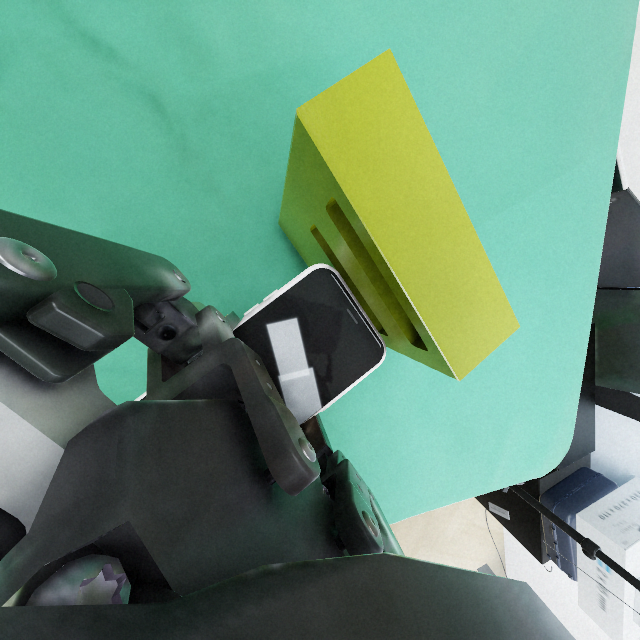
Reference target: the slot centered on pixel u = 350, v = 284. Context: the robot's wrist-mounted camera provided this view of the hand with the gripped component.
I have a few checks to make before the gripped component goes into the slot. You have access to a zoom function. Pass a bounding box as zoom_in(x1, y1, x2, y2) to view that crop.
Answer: zoom_in(190, 160, 460, 430)
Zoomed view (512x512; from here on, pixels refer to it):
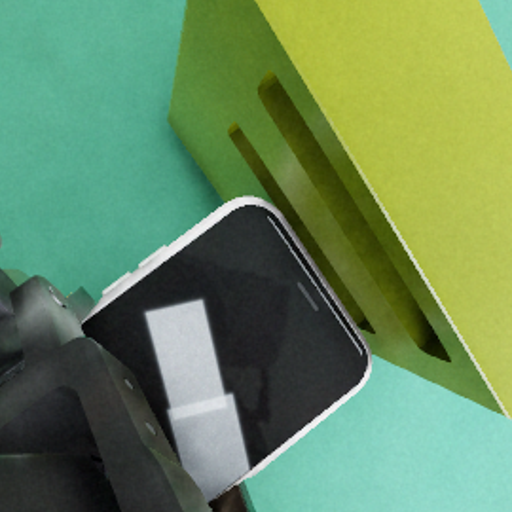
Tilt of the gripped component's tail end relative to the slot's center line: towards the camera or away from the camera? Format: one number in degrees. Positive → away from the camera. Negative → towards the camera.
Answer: 3
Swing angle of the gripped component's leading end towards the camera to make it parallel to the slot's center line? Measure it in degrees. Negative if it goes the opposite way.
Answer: -3
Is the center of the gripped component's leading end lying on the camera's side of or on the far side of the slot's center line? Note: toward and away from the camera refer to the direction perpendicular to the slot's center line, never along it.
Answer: far side
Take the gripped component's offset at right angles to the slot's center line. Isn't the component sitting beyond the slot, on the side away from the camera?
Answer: Yes
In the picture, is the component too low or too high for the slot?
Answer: It's too low in the picture.
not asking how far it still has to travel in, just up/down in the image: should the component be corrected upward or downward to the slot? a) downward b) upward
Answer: b
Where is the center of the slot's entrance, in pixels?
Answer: (303, 236)
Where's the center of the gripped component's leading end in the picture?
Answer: (322, 278)
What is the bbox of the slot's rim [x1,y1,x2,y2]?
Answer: [225, 119, 378, 335]
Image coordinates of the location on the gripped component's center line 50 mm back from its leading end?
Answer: (197, 374)
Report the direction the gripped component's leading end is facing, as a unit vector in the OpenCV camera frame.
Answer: [0.79, -0.60, 0.06]
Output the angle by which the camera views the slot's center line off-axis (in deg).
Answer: 72°
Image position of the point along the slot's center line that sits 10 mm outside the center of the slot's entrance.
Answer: (278, 255)
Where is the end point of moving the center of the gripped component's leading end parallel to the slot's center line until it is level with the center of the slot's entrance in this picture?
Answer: (327, 275)
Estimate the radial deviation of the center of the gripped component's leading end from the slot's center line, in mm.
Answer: 15.3 mm
